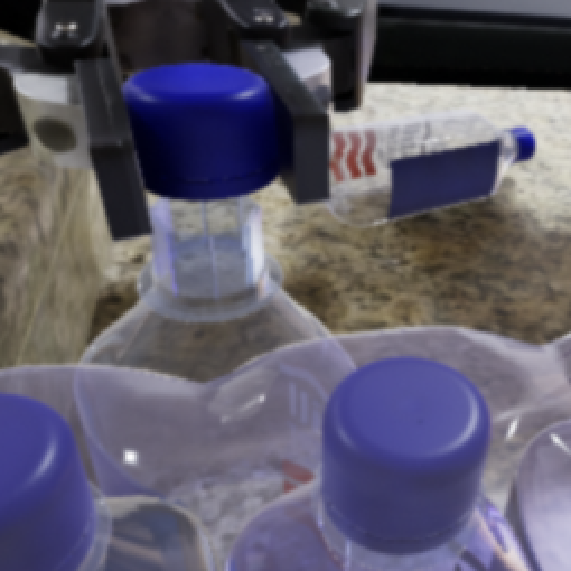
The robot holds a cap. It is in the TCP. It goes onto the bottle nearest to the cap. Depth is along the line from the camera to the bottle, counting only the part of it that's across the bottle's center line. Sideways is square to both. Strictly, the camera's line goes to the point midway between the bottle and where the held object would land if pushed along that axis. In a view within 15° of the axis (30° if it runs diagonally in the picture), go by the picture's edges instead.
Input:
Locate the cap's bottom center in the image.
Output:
x=209, y=173

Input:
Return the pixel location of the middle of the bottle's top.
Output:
x=205, y=209

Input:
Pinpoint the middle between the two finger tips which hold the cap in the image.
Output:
x=225, y=181

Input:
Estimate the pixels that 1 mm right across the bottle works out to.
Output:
4.8

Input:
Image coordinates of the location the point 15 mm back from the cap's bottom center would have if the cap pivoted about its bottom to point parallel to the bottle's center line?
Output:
x=203, y=107

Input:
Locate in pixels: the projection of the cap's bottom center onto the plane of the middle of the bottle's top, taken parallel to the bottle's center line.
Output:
x=213, y=209

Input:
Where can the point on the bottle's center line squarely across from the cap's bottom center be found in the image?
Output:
x=201, y=174

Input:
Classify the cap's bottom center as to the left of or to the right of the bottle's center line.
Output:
right

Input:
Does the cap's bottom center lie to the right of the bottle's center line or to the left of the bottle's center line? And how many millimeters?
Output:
1.7 mm right

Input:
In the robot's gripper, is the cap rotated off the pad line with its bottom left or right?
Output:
left

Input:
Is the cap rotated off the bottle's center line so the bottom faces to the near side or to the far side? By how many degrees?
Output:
5° to the near side

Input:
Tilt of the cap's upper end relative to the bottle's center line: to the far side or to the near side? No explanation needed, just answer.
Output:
far side

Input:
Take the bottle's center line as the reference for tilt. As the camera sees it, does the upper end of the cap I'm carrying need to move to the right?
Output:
Yes
